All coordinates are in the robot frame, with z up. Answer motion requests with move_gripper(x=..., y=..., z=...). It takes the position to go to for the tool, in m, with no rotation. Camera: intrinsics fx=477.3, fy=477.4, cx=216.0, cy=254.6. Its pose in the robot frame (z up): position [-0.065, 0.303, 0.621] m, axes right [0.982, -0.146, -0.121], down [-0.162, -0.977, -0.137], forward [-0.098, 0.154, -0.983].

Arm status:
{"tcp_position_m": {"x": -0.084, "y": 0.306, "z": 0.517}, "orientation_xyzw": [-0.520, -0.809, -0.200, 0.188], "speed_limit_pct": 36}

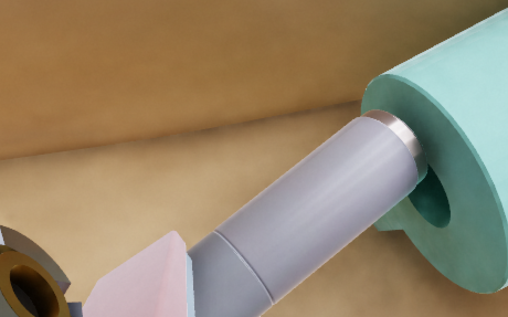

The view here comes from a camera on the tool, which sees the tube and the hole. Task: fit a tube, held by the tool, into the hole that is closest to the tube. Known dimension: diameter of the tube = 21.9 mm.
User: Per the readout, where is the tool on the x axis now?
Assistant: -0.084 m

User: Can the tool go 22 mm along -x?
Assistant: move_gripper(x=-0.106, y=0.306, z=0.517)

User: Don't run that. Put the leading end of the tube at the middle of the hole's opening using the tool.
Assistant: move_gripper(x=-0.076, y=0.297, z=0.506)
